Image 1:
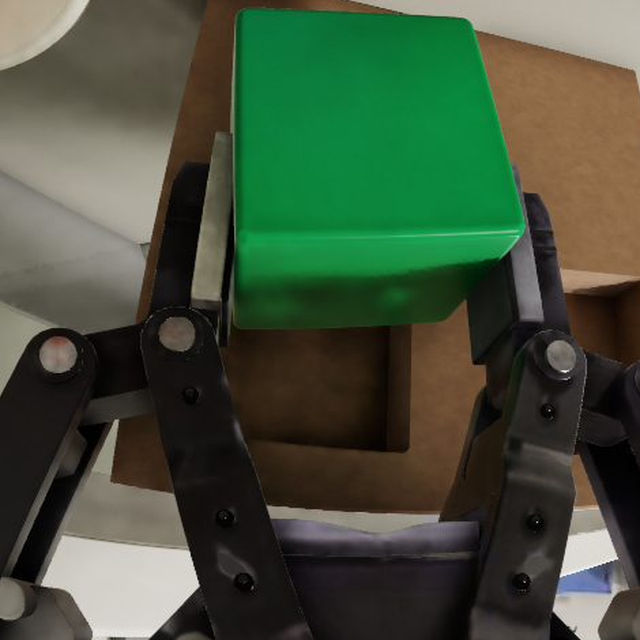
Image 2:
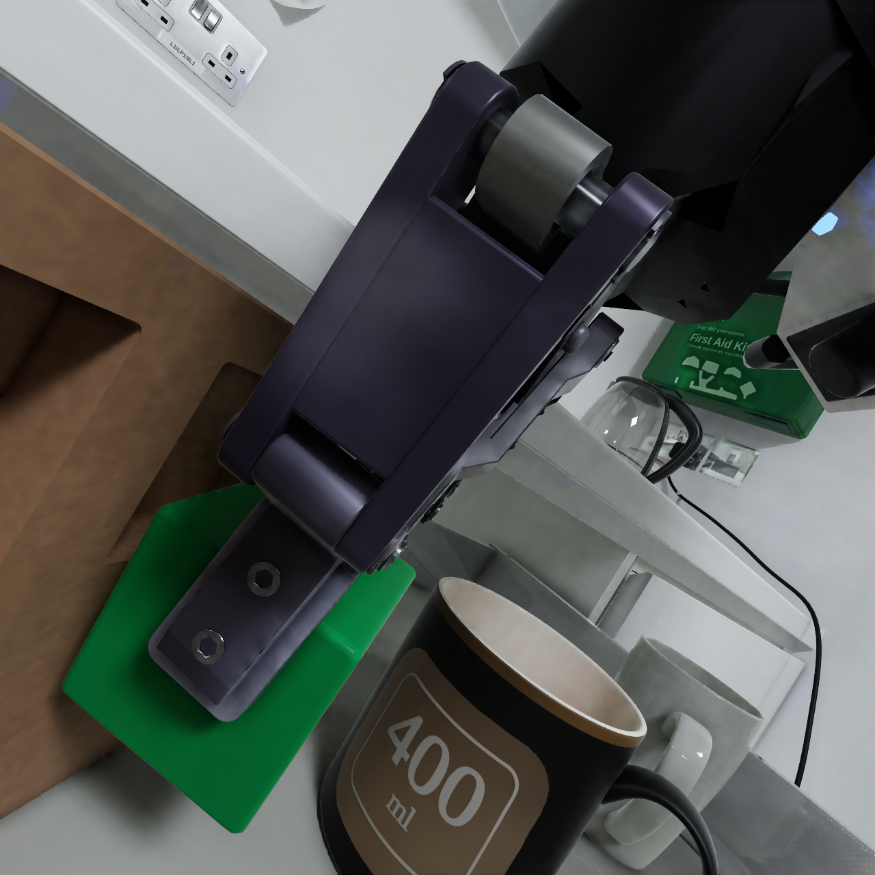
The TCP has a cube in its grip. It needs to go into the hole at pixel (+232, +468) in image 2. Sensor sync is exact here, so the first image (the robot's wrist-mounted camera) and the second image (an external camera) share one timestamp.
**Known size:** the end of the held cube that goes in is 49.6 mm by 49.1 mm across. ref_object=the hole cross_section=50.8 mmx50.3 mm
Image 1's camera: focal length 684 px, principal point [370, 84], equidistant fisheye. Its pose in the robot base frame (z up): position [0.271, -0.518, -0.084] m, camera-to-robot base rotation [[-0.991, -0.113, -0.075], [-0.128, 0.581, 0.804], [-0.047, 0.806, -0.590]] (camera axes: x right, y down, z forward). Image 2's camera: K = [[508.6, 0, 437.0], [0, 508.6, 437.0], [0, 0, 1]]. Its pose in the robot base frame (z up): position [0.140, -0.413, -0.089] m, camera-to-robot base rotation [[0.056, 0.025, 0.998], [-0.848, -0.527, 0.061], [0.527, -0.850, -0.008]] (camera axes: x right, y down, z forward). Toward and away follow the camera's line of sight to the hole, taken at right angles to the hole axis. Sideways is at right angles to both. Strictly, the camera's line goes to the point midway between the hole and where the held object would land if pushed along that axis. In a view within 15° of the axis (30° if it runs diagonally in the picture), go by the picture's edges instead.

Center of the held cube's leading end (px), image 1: [333, 230]
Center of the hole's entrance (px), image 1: [307, 335]
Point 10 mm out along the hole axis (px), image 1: [316, 325]
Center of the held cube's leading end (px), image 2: [183, 563]
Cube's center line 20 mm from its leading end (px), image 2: [246, 610]
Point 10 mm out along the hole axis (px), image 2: [261, 489]
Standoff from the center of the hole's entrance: 4 mm
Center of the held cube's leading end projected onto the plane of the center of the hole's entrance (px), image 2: [171, 553]
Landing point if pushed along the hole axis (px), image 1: [329, 236]
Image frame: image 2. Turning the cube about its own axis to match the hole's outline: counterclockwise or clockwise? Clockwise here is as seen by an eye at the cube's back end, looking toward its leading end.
Clockwise
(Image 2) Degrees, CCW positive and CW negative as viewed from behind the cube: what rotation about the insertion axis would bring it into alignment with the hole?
-9°
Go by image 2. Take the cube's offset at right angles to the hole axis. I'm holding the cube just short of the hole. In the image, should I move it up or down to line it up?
up
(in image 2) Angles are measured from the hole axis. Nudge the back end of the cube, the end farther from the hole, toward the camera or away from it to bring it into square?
Toward the camera
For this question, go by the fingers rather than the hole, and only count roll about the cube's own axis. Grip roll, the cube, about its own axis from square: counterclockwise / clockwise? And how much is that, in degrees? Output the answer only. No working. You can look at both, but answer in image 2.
7° counterclockwise
